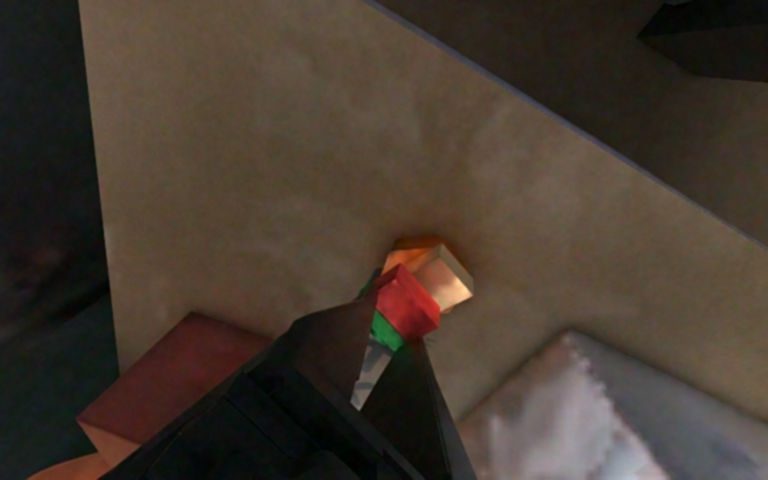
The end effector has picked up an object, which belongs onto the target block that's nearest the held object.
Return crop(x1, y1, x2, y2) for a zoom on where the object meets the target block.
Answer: crop(300, 210, 540, 450)
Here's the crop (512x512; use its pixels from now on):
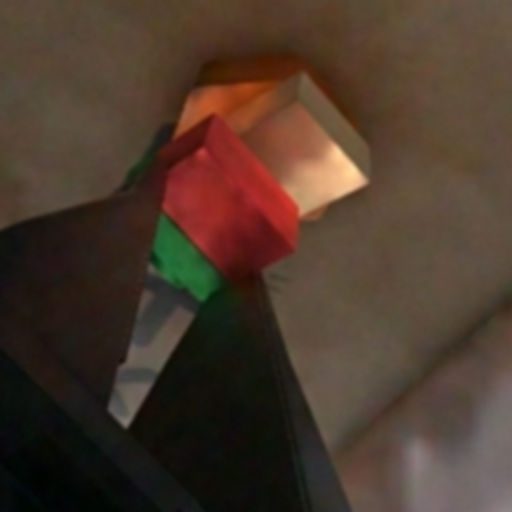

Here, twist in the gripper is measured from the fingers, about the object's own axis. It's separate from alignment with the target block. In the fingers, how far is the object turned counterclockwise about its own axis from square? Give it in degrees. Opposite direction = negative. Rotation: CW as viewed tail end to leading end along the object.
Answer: 0

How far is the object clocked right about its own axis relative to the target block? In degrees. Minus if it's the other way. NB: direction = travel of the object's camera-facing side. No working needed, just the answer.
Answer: 0

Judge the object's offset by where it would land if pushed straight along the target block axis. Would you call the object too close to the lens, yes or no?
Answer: Yes

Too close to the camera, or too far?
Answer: Too close.

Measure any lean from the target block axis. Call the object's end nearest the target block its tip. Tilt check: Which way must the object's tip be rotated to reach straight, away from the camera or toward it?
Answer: The tip must be rotated 6° toward the camera.

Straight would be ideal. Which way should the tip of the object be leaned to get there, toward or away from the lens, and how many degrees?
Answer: Toward the lens, 6°
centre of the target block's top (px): [242, 192]
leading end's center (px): [213, 187]
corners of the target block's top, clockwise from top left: [128, 198], [297, 99], [372, 184], [197, 266]
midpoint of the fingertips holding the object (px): [193, 231]
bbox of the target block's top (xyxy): [128, 99, 372, 266]
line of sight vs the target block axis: 42 degrees
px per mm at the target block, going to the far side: 2.9
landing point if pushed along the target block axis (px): [221, 160]
